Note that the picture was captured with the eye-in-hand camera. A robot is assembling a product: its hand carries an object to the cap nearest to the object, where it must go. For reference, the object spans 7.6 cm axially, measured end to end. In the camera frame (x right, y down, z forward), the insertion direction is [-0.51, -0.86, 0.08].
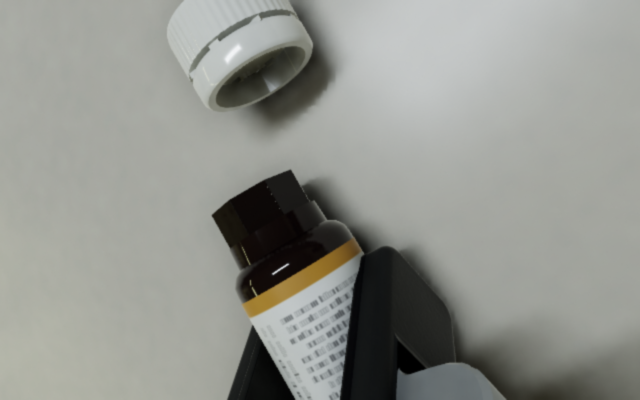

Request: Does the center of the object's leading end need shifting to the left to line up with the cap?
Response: no
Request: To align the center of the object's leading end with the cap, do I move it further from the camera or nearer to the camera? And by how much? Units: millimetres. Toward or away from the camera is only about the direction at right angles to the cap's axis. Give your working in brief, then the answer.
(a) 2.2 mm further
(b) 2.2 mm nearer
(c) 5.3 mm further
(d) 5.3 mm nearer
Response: Leading end at x=253, y=193, cap at x=261, y=78
Gap along the axis ≈ 16.7 mm
Pushed straight in, it lands at x=210, y=118
Its miss has a component of 9.8 px further from the camera
Scale that way ≈ 1.84 px/mm
Offset = 9.8 / 1.84 = 5.3 mm
Final answer: d
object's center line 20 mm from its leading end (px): x=307, y=285
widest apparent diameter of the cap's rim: 102 px
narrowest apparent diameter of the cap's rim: 36 px
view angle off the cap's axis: 70°
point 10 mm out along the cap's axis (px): x=289, y=125
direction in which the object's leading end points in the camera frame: [-0.51, -0.86, 0.07]
